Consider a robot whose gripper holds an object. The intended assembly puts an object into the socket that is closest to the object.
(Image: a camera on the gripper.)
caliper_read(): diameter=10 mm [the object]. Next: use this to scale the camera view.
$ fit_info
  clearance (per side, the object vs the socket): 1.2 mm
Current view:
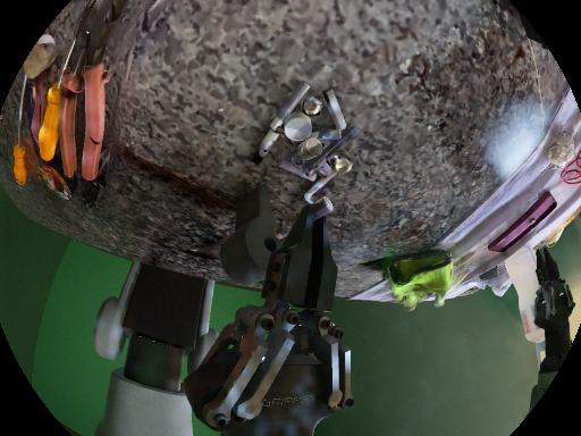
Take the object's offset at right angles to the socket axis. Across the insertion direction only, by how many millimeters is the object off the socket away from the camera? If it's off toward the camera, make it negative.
-3.5 mm

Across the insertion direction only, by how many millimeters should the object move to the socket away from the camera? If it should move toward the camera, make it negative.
+3.5 mm

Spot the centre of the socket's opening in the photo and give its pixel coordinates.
(270, 244)

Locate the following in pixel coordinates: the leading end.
(277, 232)

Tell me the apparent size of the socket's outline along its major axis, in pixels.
16

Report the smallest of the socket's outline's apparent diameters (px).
11

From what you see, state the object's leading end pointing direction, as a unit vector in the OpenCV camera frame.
[-0.72, 0.43, 0.55]

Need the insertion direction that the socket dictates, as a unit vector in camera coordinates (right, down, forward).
[-0.70, 0.43, 0.57]

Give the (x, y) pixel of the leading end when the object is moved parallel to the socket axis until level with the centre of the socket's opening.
(264, 240)

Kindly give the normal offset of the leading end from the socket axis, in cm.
0.60

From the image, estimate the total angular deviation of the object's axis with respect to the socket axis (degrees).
1
